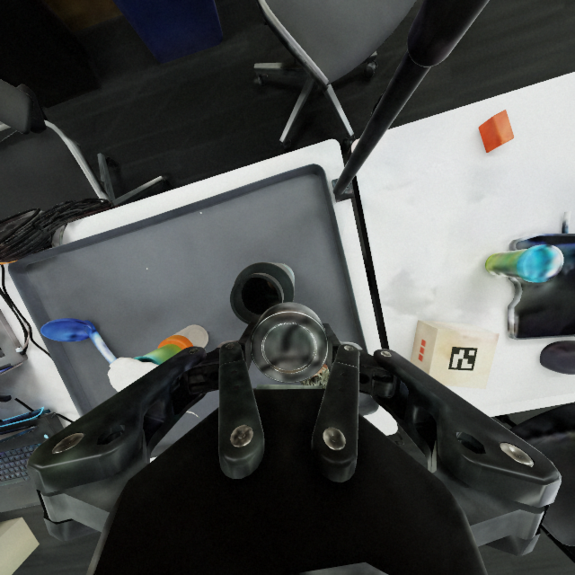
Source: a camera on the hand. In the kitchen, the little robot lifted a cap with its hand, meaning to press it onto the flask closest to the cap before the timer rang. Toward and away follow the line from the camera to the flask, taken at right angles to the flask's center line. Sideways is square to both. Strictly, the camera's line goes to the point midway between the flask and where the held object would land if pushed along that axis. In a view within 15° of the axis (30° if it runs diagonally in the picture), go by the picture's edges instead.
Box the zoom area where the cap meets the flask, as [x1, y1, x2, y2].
[200, 230, 410, 440]
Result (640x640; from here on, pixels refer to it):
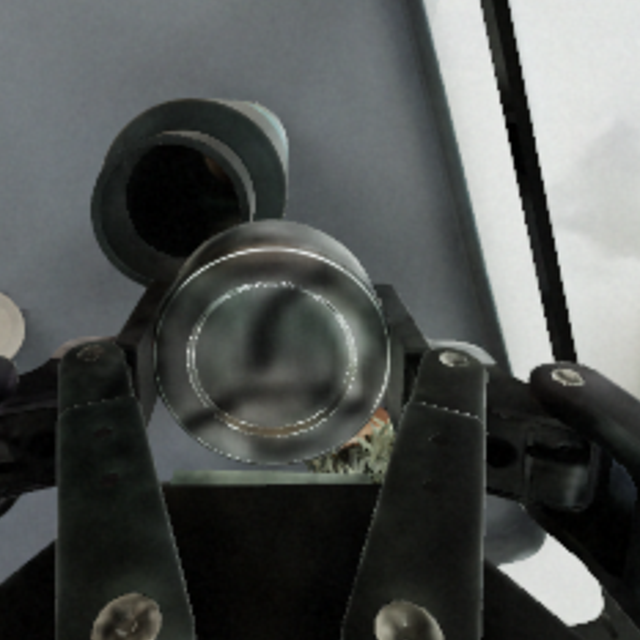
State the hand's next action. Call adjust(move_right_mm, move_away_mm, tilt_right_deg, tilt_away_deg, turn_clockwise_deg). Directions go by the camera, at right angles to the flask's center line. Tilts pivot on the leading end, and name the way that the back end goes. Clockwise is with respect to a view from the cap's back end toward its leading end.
adjust(-38.7, -10.8, -2, -1, 0)
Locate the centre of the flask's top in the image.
[169, 214]
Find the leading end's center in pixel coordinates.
[271, 319]
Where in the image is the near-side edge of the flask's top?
[200, 140]
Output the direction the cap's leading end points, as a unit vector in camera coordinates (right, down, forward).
[0.02, -0.18, 0.98]
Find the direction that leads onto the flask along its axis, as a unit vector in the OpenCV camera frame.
[0.04, -0.14, 0.99]
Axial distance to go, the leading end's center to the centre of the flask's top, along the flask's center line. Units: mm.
Can't tell exactly at this size: roughly 4 to 21 mm. A closer look would help.
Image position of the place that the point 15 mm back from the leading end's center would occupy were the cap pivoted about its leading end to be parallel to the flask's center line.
[270, 344]
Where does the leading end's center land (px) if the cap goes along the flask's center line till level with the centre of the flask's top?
[273, 296]
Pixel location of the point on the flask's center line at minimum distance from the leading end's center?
[155, 228]
